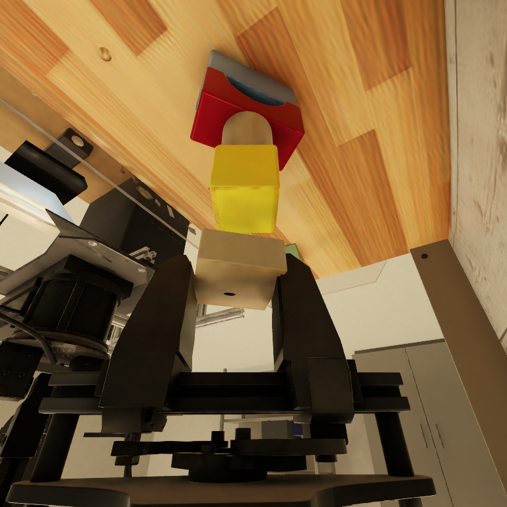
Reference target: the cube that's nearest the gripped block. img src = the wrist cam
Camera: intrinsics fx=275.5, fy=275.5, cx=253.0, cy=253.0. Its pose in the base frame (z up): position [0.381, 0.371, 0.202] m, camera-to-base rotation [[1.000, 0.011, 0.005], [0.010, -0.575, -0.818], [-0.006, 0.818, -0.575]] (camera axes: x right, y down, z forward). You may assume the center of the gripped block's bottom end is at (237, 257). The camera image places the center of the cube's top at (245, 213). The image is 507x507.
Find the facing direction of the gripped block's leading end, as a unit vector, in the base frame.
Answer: [-0.02, -0.05, -1.00]
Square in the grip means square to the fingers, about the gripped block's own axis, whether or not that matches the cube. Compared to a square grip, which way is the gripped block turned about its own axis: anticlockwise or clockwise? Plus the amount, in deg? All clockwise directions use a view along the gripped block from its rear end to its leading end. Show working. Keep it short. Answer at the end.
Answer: Across its leading end, its midline runs from (199, 252) to (273, 262)
Square in the fingers, that would run from (199, 257) to (274, 258)
So it's rolled about 11° clockwise
Answer: clockwise, 11°
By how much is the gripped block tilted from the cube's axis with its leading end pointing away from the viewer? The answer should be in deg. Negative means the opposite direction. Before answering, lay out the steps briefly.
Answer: Leading end at (237, 257)
10 mm back along its center line: (236, 279)
If it were straight, that would be at (235, 280)
The difference has a component of 0.7 px toward the viewer
At about 1.34 px/mm, that's 0.7 / 1.34 = 0.5 mm
Its rear end leans asin(0.5 / 10) = 3° that way, so its leading end points away from the viewer
Answer: +3
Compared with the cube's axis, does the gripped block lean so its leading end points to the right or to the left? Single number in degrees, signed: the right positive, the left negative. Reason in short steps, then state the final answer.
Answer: Leading end at (237, 257)
10 mm back along its center line: (236, 279)
If it were straight, that would be at (235, 280)
The difference has a component of 0.4 px to the right
At about 2.7 px/mm, that's 0.4 / 2.7 = 0.1 mm
Its rear end leans asin(0.1 / 10) = 1° that way, so its leading end points to the left
Answer: -1
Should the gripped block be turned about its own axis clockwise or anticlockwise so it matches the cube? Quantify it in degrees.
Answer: anticlockwise, 13°
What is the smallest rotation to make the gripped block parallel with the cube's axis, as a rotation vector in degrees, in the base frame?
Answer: [3, -1, 0]
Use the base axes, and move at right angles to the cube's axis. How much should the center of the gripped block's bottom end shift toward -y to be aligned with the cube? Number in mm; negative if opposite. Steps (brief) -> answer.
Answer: Move to the right ≈ 2.7 mm, along [1.00, -0.05, 0.00]
Move away from the viewer ≈ 0.2 mm, along [-0.05, -1.00, 0.00]
y: 2.7 × -0.05 + 0.2 × -1.0 = -0.3 mm
Answer: +0.3
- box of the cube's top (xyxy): [209, 187, 279, 234]
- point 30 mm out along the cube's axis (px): (243, 271)
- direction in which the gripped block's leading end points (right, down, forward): [-0.01, -0.79, 0.62]
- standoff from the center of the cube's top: 24.0 mm
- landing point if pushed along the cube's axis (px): (239, 212)
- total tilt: 3°
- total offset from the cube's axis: 2.7 mm
